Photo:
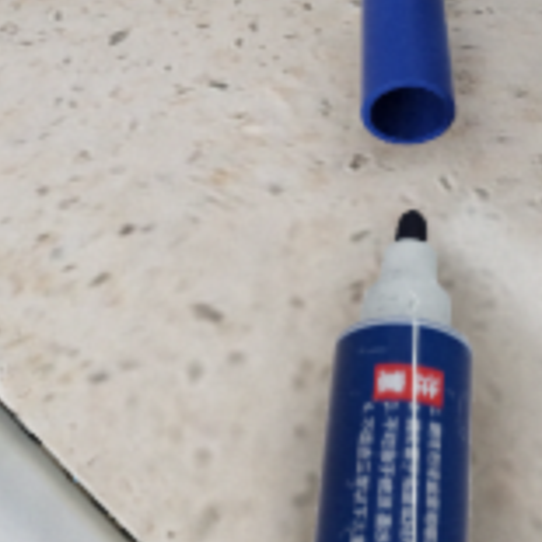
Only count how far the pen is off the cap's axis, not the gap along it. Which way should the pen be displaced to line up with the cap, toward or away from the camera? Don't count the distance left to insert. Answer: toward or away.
away
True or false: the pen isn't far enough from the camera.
True
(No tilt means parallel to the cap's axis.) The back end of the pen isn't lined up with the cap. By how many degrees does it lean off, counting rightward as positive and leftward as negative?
-6°
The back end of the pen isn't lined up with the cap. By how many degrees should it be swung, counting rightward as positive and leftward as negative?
+6°
